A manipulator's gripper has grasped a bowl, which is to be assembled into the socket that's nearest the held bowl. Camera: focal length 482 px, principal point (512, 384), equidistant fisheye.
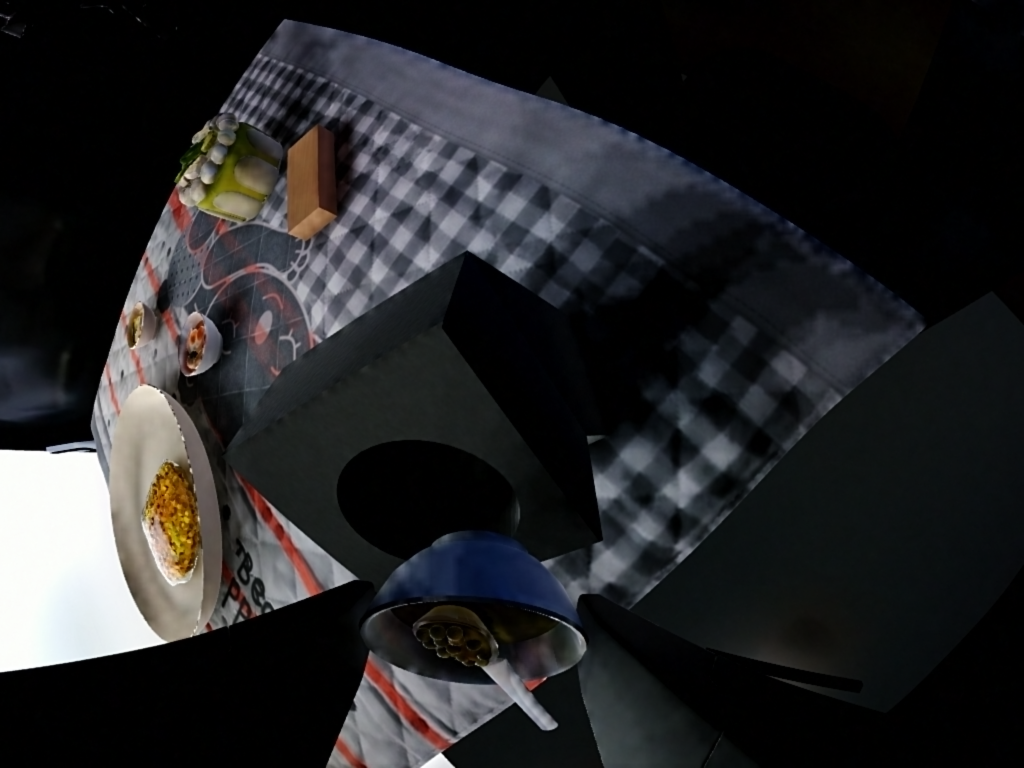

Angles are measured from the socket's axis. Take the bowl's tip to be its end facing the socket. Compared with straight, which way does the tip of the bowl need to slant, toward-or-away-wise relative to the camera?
Away from the camera
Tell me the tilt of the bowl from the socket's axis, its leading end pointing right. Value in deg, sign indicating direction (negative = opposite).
-1
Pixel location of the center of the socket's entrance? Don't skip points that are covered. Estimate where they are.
(426, 511)
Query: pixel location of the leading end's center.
(478, 559)
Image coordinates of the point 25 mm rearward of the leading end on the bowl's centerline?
(471, 675)
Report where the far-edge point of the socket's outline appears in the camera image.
(422, 563)
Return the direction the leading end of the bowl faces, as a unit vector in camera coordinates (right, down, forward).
[0.02, -0.59, 0.80]
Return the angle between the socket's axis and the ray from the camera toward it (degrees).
49°
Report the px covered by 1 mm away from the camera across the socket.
2.9
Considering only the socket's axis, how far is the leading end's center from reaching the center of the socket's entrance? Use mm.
12.7 mm
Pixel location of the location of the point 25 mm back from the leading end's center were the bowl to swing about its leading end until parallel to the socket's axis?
(470, 672)
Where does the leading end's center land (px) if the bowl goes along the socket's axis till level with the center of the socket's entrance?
(482, 513)
